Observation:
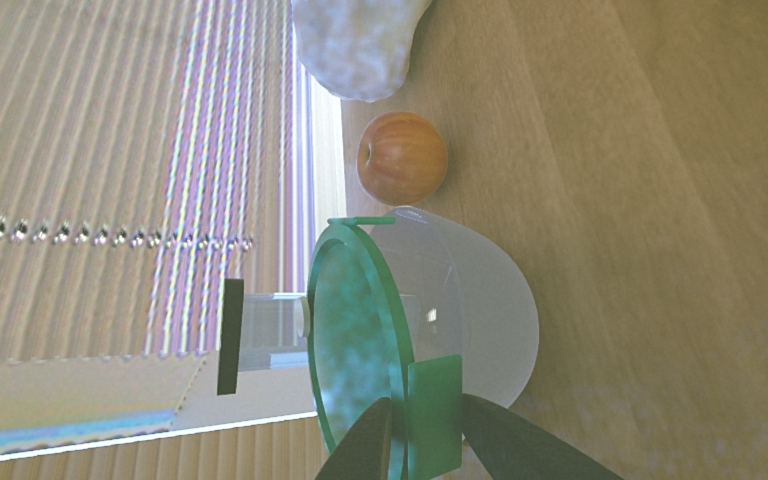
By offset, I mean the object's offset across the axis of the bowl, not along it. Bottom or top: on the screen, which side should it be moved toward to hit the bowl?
top
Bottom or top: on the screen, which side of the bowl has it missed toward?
bottom
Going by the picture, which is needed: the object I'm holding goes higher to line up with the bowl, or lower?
higher
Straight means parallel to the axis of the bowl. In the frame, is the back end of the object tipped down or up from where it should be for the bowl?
down
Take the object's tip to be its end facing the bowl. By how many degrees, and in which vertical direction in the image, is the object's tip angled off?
6° up
